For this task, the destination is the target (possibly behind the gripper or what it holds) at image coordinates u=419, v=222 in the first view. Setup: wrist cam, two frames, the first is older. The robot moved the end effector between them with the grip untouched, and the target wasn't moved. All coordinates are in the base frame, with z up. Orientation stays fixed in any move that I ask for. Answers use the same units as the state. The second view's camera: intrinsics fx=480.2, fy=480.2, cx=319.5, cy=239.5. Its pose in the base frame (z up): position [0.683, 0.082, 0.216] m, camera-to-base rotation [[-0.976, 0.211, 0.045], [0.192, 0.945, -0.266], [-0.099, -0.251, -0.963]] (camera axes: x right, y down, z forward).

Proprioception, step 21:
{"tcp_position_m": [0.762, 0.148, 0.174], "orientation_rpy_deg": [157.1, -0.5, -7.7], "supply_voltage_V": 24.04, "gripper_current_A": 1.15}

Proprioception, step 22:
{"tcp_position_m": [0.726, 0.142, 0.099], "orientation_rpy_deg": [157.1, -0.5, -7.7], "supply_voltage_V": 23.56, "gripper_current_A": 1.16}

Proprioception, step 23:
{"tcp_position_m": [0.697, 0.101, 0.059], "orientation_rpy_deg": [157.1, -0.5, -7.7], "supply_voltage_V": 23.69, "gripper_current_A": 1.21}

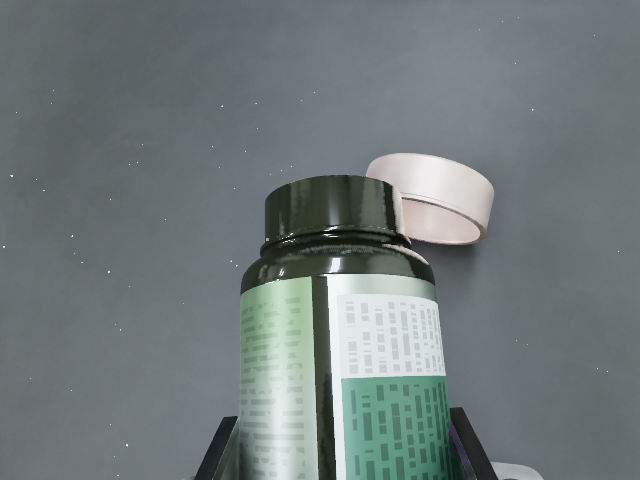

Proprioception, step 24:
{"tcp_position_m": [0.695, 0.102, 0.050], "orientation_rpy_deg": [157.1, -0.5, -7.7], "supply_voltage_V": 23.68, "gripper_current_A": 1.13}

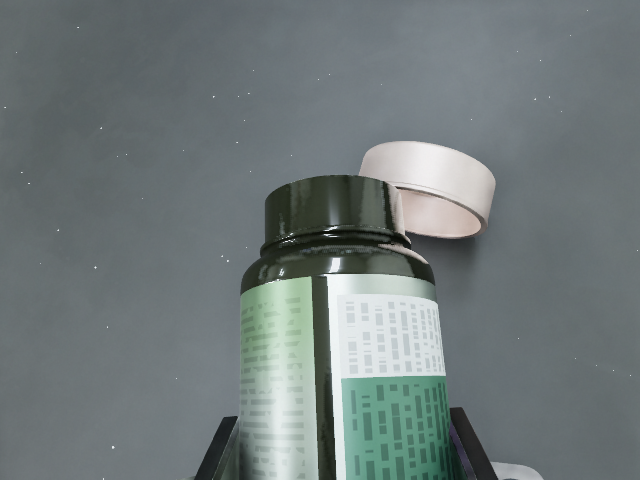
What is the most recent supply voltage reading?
23.68 V

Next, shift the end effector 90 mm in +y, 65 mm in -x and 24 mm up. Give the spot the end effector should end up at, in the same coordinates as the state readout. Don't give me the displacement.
[0.630, 0.192, 0.074]

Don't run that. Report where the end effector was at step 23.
[0.697, 0.101, 0.059]
